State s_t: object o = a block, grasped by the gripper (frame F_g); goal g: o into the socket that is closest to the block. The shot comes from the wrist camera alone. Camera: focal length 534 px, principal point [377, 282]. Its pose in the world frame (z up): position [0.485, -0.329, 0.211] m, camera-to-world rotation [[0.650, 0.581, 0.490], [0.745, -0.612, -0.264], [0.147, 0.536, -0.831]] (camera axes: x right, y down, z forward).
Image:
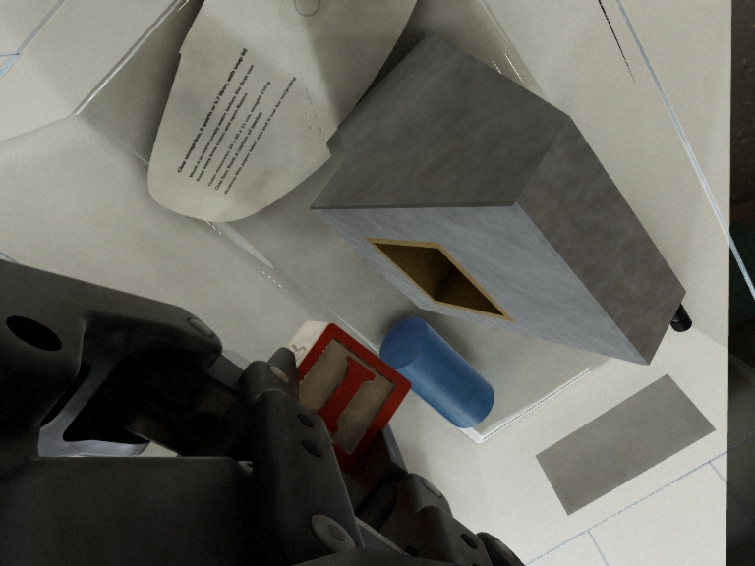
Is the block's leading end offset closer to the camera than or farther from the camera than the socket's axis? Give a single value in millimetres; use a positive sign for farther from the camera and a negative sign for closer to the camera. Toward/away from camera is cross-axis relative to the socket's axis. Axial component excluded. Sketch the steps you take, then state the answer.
Leading end at [356, 349], socket at [436, 277]
Gap along the axis ≈ 29.7 mm
Pushed straight in, it lands at [409, 269]
Its miss has a component of 7.0 px farther from the camera
Scale that way ≈ 0.96 px/mm
Offset = 7.0 / 0.96 = 7.3 mm
Final answer: 7.3
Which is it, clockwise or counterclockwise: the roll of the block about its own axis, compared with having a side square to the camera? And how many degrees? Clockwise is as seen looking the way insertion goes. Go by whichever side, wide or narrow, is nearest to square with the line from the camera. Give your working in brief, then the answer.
Across its leading end, its midline runs from [317, 319] to [393, 377]
Square to the camera, that would run from [316, 320] to [397, 378]
So it's rolled about 17° clockwise
Final answer: 17° clockwise
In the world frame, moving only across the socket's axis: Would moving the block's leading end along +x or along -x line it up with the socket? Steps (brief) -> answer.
Move right ≈ 8.1 mm, along [0.83, 0.30, 0.47]
Move farther from the camera ≈ -7.3 mm, along [0.56, -0.45, -0.70]
x: 8.1 × 0.83 + -7.3 × 0.56 = 2.6 mm
Final answer: +x
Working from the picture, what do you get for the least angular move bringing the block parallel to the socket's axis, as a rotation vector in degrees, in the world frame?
[0, 1, 1]
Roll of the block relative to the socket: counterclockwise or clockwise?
counterclockwise
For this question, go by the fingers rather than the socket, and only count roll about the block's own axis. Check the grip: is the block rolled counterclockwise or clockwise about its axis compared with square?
clockwise
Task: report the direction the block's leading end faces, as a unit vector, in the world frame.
[0.02, 0.84, -0.54]
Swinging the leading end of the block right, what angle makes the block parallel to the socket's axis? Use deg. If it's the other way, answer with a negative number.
-1
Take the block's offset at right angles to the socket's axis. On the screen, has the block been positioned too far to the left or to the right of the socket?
It has been positioned too far to the left.
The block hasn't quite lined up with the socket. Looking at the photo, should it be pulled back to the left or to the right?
It should be pulled back to the right.
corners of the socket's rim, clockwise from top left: [372, 242], [437, 248], [504, 316], [434, 300]
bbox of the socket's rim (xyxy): [372, 242, 504, 316]
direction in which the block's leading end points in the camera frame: [0.56, -0.79, 0.24]
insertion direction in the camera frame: [0.55, -0.81, 0.23]
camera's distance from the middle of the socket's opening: 15.8 cm
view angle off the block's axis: 83°
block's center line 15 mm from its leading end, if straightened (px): [327, 392]
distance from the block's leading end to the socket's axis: 10.9 mm
